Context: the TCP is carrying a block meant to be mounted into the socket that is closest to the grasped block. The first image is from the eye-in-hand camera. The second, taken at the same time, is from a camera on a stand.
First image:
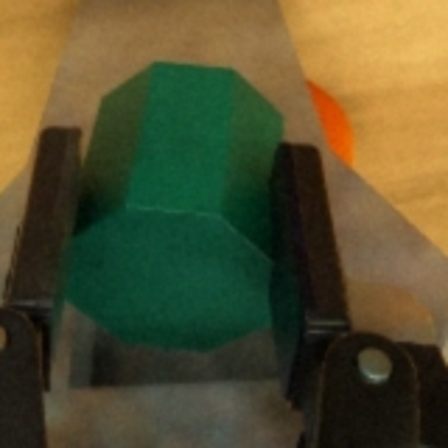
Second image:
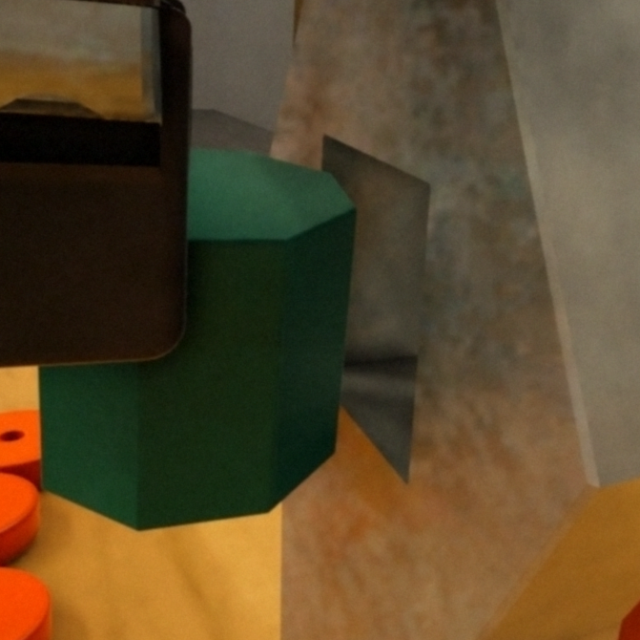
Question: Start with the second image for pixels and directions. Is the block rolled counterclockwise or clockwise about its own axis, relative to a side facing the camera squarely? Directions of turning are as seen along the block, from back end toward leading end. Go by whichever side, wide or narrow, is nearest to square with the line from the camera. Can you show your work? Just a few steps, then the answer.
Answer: Across its leading end, its midline runs from [324, 425] to [344, 189]
Square to the camera, that would run from [338, 446] to [330, 184]
So it's rolled about 27° clockwise
=> clockwise
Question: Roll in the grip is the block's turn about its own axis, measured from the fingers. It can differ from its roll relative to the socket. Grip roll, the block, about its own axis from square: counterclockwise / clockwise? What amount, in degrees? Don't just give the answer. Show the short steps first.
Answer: Across its leading end, its midline runs from [324, 425] to [344, 189]
Square in the fingers, that would run from [327, 432] to [341, 185]
So it's rolled about 6° clockwise
=> clockwise, 6°
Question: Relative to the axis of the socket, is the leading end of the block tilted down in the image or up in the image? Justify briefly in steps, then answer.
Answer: Leading end at [334, 313]
20 mm back along its center line: [188, 320]
If it were straight, that would be at [190, 327]
The difference has a component of 6.5 px up in the image
At about 7.44 px/mm, that's 6.5 / 7.44 = 0.9 mm
Its back end leans asin(0.9 / 20) = 3° that way, so its leading end points down in the image
=> down
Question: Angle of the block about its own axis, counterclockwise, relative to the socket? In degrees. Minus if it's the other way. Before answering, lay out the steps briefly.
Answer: Across its leading end, its midline runs from [324, 425] to [344, 189]
Matched to the socket, that would run from [327, 432] to [341, 185]
So it's rolled about 6° clockwise
=> -6
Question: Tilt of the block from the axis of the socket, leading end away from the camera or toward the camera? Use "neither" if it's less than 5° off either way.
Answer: toward
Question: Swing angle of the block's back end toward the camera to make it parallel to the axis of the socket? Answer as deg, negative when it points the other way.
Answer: 6
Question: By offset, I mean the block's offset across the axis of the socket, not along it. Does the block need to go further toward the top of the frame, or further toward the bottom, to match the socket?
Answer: Further toward the top
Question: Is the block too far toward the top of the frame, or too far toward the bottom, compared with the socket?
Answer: Too far toward the bottom
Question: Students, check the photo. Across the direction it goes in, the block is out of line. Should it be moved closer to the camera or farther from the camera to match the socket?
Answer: Closer
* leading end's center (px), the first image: [176, 265]
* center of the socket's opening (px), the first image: [176, 290]
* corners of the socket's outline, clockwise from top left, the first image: [85, 217], [268, 207], [288, 378], [67, 388]
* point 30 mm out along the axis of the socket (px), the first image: [163, 186]
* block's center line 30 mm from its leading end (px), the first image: [181, 159]
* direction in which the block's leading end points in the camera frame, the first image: [-0.03, 0.80, 0.59]
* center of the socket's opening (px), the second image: [361, 292]
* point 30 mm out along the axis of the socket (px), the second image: [141, 311]
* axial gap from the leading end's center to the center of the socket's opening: 3.9 mm
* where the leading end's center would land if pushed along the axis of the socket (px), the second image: [359, 310]
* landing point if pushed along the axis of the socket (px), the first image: [177, 278]
